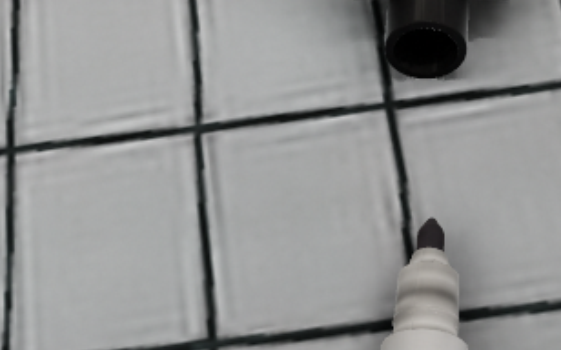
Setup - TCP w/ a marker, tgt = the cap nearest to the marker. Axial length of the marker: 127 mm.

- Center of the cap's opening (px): (425, 52)
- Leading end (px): (431, 219)
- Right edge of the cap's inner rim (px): (457, 52)
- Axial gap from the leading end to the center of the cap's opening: 34.2 mm
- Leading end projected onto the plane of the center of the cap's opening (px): (439, 63)
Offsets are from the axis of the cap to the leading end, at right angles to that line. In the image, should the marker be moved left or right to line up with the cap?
Left
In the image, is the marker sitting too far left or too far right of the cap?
Right
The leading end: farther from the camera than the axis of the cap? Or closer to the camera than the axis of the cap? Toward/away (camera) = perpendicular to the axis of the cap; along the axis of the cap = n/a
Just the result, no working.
Farther
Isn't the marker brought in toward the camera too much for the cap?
No
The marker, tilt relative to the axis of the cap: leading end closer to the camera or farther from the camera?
Farther
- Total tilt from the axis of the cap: 3°
